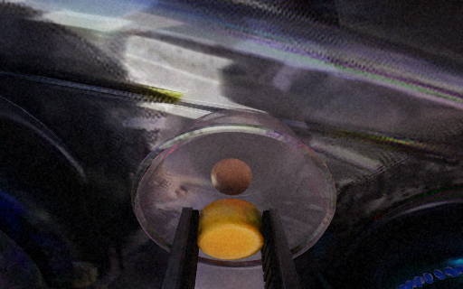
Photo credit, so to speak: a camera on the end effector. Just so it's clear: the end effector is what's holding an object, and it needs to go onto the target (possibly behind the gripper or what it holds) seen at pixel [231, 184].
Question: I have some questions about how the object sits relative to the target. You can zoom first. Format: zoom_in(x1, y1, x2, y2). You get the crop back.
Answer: zoom_in(180, 140, 280, 240)
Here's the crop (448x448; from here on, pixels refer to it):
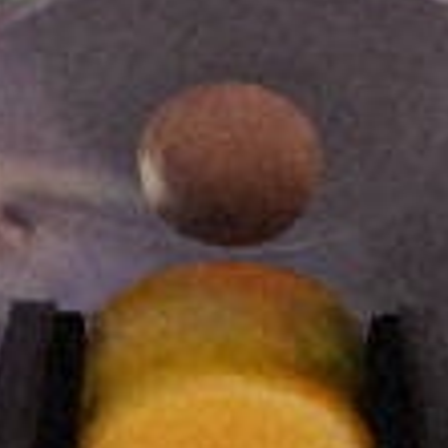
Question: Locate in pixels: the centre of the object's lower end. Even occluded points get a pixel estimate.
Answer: [226, 347]
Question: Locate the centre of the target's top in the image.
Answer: [231, 201]
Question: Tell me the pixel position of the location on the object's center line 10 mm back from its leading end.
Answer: [224, 427]
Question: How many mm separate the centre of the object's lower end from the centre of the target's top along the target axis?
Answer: 17.0 mm
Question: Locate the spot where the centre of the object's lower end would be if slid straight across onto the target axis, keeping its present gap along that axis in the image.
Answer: [227, 307]
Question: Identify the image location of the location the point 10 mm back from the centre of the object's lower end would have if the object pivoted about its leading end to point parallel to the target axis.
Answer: [223, 424]
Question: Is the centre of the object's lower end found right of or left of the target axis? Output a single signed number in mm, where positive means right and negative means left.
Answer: -0.1
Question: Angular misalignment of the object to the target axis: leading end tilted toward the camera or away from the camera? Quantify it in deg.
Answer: toward, 2.5 degrees
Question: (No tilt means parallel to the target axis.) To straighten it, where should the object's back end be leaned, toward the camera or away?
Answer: It should be leaned toward the camera.
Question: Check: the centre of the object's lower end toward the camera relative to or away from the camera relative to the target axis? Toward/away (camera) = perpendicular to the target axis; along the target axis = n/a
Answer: away
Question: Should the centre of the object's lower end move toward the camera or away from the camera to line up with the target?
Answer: toward
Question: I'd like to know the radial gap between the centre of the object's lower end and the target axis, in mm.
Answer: 6.9 mm
